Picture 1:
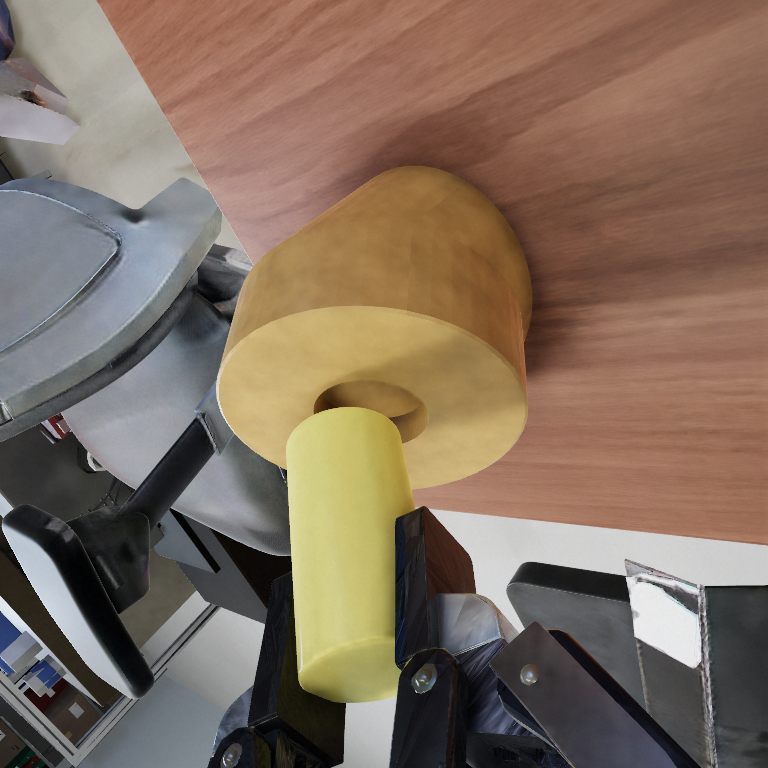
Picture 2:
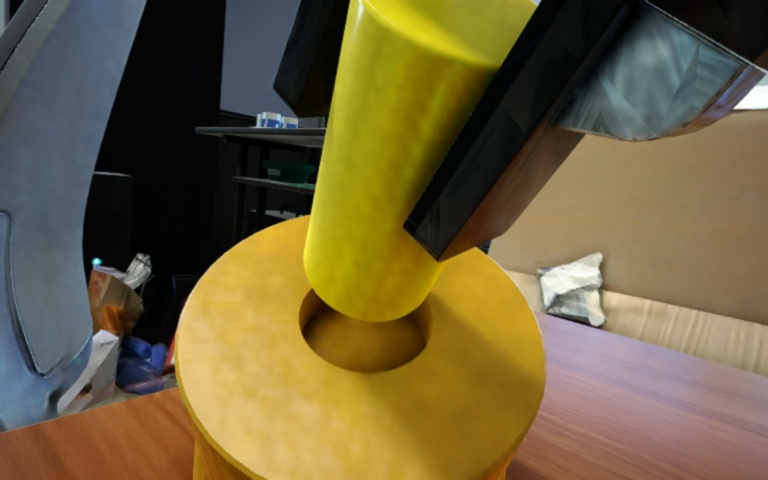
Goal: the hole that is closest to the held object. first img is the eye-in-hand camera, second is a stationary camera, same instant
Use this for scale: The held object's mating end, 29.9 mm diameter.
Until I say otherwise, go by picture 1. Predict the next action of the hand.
Swing the held object's tail end 11 degrees left and 9 degrees away from the camera, pivoting on its leading end. Shift the held object 0.6 cm right. Then slide it straight in.
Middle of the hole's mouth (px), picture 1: (371, 415)
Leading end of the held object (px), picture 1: (343, 445)
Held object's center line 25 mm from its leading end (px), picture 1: (354, 526)
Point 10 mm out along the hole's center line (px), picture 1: (368, 447)
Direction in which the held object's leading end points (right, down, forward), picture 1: [-0.14, -0.70, 0.70]
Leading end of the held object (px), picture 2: (368, 264)
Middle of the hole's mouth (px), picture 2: (366, 315)
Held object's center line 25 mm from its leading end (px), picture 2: (398, 188)
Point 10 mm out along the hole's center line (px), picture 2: (370, 285)
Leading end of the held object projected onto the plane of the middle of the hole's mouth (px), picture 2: (365, 295)
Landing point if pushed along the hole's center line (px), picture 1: (347, 413)
